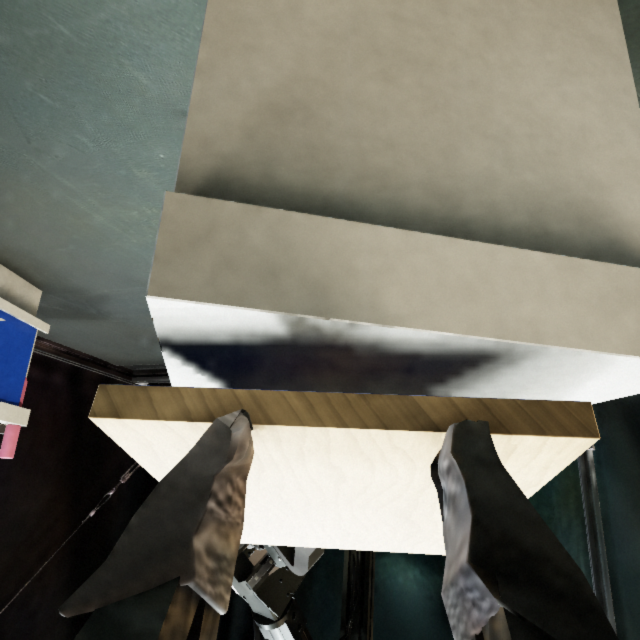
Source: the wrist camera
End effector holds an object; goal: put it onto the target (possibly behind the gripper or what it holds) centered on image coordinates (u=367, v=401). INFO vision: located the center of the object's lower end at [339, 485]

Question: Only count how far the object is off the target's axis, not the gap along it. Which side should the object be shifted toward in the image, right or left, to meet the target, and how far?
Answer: Right, 7.3 mm

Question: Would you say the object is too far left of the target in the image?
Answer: Yes

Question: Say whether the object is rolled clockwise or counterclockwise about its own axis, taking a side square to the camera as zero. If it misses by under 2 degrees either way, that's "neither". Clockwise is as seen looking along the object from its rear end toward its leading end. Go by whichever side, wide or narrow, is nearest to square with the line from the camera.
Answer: neither

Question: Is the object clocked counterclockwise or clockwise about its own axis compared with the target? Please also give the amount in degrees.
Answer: counterclockwise, 16 degrees

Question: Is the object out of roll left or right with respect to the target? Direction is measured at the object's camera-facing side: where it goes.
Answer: left

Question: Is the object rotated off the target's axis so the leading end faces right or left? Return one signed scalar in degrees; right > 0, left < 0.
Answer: 0

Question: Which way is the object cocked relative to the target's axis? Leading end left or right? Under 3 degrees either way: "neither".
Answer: neither

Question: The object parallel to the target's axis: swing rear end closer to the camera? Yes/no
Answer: no

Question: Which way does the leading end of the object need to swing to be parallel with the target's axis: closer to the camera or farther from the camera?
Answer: closer

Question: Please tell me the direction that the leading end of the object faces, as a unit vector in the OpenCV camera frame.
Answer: [0.06, -0.83, 0.55]

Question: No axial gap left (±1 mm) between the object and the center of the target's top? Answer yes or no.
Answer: no

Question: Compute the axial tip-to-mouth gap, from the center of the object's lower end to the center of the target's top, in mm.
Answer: 24.8 mm

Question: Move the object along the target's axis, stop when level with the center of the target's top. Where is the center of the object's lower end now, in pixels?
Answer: [342, 399]
